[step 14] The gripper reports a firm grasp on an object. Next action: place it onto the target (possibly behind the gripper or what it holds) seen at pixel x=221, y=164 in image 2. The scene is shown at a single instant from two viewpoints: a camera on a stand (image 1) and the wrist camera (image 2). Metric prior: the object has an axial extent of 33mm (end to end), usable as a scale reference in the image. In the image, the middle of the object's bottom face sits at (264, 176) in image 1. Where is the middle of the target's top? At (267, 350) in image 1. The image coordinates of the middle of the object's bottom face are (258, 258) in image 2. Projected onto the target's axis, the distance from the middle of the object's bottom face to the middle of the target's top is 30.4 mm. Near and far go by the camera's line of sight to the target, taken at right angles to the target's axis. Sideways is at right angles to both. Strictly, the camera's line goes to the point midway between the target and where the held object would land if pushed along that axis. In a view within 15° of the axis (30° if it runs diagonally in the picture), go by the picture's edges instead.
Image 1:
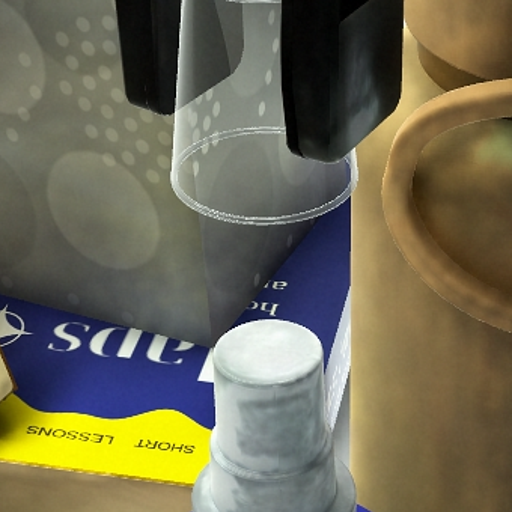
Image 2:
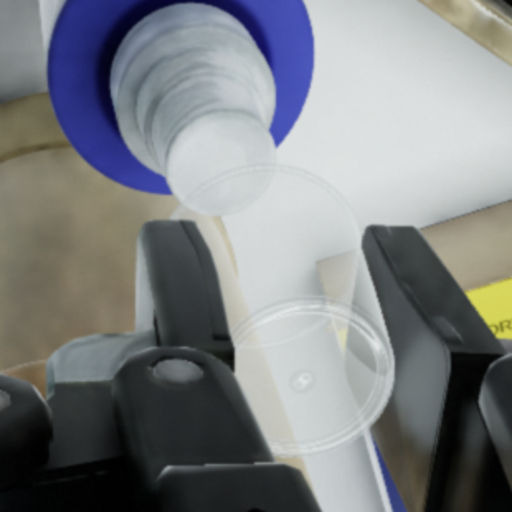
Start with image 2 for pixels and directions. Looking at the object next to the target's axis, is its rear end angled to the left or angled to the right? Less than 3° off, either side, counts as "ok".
ok
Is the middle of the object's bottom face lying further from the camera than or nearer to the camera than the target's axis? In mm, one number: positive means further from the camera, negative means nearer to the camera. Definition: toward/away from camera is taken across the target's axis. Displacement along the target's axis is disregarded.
+2.5
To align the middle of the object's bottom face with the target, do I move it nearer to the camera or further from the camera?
nearer
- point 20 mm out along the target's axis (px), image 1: (263, 244)
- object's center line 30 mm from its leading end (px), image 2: (298, 368)
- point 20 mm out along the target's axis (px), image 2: (241, 213)
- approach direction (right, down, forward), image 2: [-0.01, -0.46, 0.89]
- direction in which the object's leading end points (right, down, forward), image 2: [0.00, -0.48, 0.88]
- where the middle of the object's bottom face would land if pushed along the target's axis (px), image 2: (226, 178)
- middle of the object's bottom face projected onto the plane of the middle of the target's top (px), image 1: (270, 341)
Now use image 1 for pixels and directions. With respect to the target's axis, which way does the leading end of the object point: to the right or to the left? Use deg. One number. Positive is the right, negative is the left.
-1
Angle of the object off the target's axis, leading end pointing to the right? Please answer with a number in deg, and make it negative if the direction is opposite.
-1
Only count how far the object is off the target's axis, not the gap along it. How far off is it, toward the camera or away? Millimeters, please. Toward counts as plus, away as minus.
-2.4 mm
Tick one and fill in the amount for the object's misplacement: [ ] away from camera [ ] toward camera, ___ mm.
Away from camera, 2.4 mm
